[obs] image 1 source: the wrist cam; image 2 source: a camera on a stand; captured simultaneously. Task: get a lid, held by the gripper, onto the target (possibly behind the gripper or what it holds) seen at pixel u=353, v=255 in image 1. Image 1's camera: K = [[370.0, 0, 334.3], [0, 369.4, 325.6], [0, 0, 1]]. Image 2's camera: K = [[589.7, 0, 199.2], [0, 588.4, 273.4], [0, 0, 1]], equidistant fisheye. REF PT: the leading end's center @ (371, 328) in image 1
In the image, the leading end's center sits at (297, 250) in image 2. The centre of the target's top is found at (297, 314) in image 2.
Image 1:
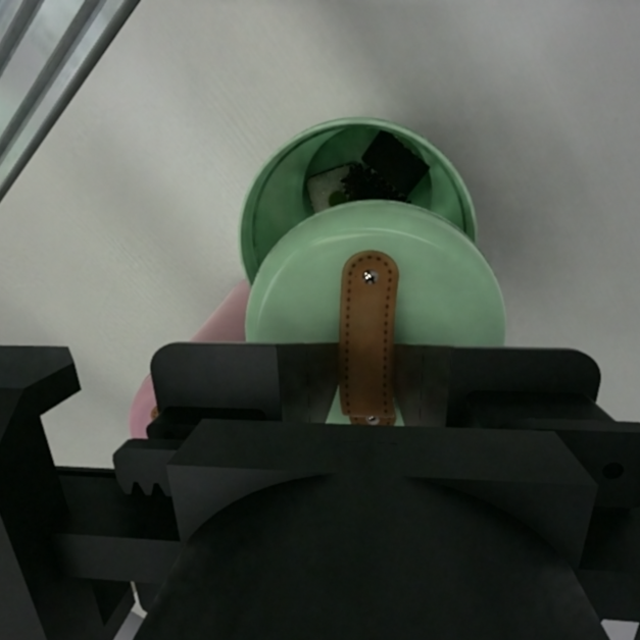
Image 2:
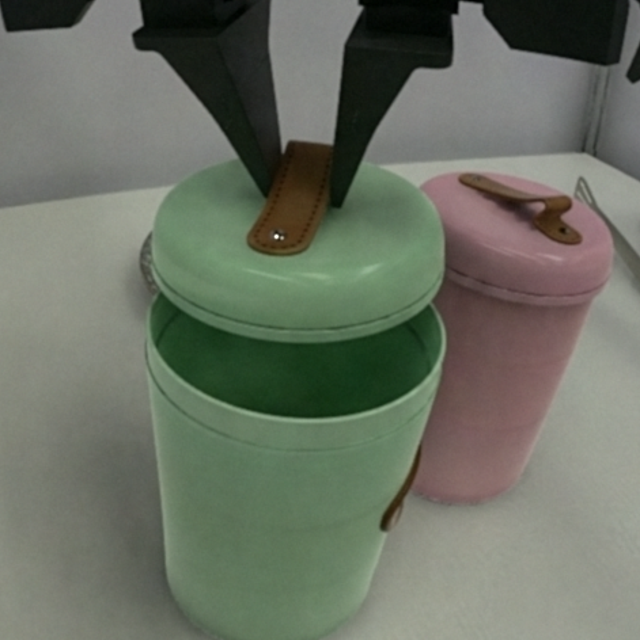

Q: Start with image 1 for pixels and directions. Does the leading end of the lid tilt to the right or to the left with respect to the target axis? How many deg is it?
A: Left, 1°
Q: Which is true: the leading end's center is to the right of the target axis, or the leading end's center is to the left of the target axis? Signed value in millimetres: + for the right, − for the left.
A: 11.4
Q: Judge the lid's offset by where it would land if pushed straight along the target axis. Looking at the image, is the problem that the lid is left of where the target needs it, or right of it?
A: It's right of it.
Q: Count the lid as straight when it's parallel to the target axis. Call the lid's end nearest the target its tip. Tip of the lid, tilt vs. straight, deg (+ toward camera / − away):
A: -3°
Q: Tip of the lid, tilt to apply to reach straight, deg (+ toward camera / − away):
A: 3°
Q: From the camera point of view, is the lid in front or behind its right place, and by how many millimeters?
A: Behind, 31.3 mm
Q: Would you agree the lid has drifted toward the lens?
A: No
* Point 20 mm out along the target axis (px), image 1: (350, 271)
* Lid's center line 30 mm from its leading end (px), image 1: (371, 362)
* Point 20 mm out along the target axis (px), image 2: (301, 264)
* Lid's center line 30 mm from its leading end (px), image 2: (299, 179)
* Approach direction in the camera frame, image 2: [0.02, 0.86, 0.51]
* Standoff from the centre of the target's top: 7.0 mm
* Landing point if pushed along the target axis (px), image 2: (296, 266)
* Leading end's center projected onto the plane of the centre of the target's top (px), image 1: (371, 321)
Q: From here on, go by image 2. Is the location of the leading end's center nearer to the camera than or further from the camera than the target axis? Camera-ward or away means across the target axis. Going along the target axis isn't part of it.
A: Further
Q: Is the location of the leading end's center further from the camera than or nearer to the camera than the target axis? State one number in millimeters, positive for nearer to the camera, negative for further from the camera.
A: -33.3
